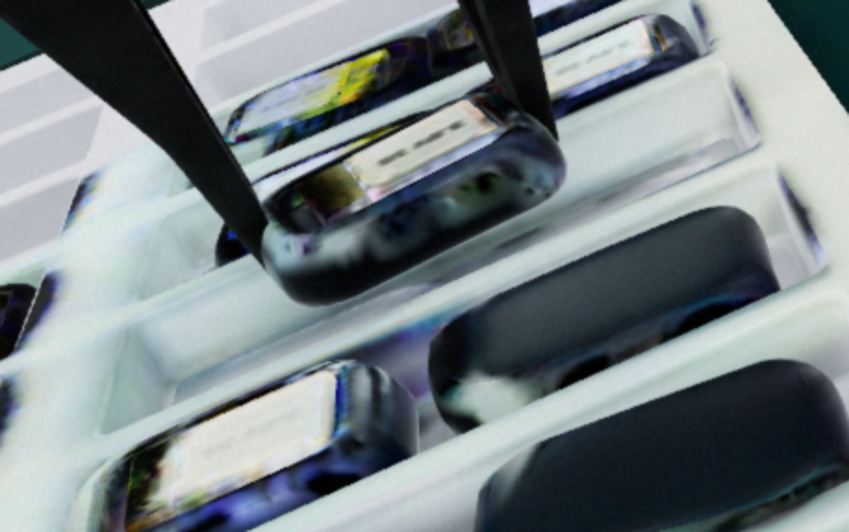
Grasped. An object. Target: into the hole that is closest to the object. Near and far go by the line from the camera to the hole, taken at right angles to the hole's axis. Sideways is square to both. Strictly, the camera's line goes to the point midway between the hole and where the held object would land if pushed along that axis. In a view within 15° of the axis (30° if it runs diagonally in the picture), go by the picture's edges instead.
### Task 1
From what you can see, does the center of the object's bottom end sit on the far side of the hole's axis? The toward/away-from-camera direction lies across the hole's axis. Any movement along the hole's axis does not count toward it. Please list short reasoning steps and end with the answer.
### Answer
Lower end at (422, 228), hole at (429, 237)
Gap along the axis ≈ 3.3 mm
Pushed straight in, it lands at (430, 244)
Its miss has a component of 7.2 px towards the camera
Scale that way ≈ 1.93 px/mm
Offset = 7.2 / 1.93 = 3.7 mm
Answer: No
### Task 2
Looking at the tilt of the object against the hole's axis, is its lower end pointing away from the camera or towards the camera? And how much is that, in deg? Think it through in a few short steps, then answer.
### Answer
If it were straight, the object would be seen about 71° from end-on
It's seen about 72° from end-on
Its top leans 72 - 71 = 1° away from the camera, so its lower end points towards the camera
Answer: Towards, 1°
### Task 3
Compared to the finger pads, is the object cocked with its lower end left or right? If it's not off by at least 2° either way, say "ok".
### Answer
ok
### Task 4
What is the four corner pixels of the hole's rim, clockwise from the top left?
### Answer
(119, 324), (718, 61), (768, 141), (95, 440)
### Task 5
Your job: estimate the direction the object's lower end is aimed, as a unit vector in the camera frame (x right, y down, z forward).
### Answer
[0.34, 0.86, 0.38]
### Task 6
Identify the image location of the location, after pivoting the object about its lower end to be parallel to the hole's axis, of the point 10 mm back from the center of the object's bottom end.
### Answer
(396, 177)
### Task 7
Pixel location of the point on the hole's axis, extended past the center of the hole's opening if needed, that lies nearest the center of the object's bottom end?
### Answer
(421, 221)
